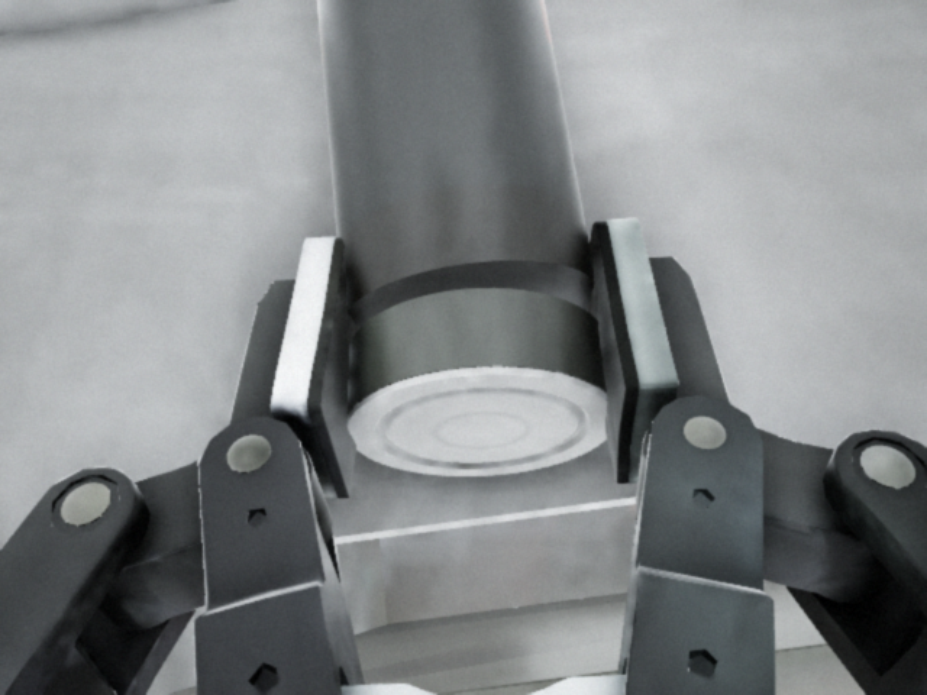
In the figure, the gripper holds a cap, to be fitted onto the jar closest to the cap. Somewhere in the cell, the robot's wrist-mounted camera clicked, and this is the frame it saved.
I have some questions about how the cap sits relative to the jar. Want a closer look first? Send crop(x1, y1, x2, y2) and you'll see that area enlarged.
crop(230, 60, 710, 540)
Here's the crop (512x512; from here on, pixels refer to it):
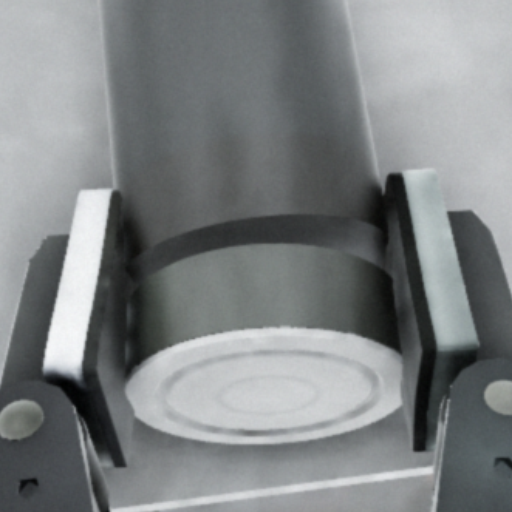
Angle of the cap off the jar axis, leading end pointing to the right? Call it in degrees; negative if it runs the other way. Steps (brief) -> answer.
Leading end at (264, 316)
10 mm back along its center line: (267, 378)
If it were straight, that would be at (273, 382)
The difference has a component of 5.1 px to the left
At about 6.96 px/mm, that's 5.1 / 6.96 = 0.7 mm
Its rear end leans asin(0.7 / 10) = 4° that way, so its leading end points to the right
Answer: +4
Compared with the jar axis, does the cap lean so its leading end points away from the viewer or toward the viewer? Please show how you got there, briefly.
If it were straight, the cap would be seen about 74° from end-on
It's seen about 63° from end-on
Its rear end leans 74 - 63 = 11° toward the viewer, so its leading end points away from the viewer
Answer: Away
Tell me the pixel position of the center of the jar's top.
(257, 269)
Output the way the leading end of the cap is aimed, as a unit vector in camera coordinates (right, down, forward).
[-0.04, -0.88, 0.46]
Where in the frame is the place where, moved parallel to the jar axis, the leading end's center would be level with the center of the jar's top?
(258, 271)
